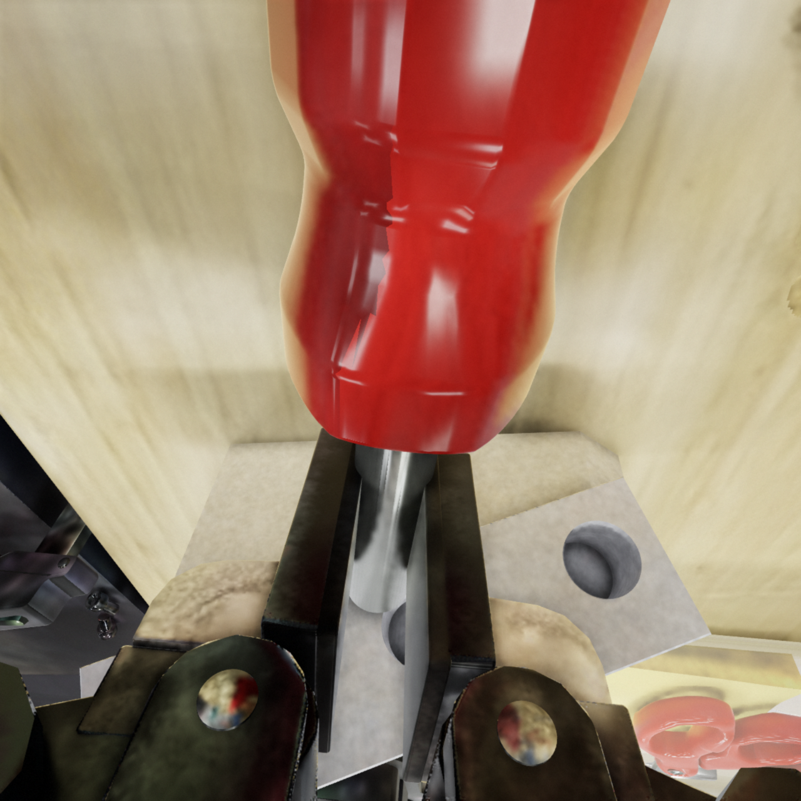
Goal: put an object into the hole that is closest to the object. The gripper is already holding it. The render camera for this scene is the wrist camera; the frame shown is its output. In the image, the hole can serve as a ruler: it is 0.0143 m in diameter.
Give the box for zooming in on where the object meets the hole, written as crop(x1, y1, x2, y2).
crop(210, 340, 580, 710)
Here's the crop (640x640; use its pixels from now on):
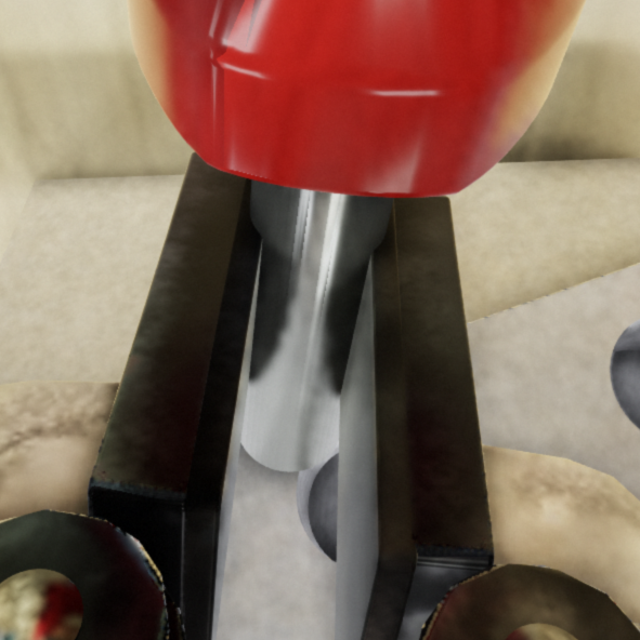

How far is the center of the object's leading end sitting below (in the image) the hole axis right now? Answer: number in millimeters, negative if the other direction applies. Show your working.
Leading end at (288, 423), hole at (364, 492)
Gap along the axis ≈ 2.6 mm
Pushed straight in, it lands at (290, 427)
Its miss has a component of 66.2 px up in the image
Scale that way ≈ 10.06 px/mm
Offset = 66.2 / 10.06 = 6.6 mm
Answer: -6.6

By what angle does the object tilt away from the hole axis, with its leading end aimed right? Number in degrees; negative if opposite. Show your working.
Leading end at (288, 423)
50 mm back along its center line: (340, 63)
If it were straight, that would be at (211, 281)
The difference has a component of 116.7 px right
At about 15.86 px/mm, that's 116.7 / 15.86 = 7.4 mm
Its rear end leans asin(7.4 / 50) = 9° that way, so its leading end points left
Answer: -9

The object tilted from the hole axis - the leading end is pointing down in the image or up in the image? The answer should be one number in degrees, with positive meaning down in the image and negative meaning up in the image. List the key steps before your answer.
Leading end at (288, 423)
50 mm back along its center line: (340, 63)
If it were straight, that would be at (211, 281)
The difference has a component of 235.7 px up in the image
At about 14.53 px/mm, that's 235.7 / 14.53 = 16.2 mm
Its rear end leans asin(16.2 / 50) = 19° that way, so its leading end points down in the image
Answer: 19
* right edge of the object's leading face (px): (341, 426)
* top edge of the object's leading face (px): (288, 375)
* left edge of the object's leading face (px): (235, 419)
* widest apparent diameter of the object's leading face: 106 px
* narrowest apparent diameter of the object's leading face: 98 px
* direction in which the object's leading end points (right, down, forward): [-0.10, 0.72, 0.68]
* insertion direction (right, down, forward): [0.05, 0.46, 0.88]
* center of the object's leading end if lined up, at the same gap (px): (364, 490)
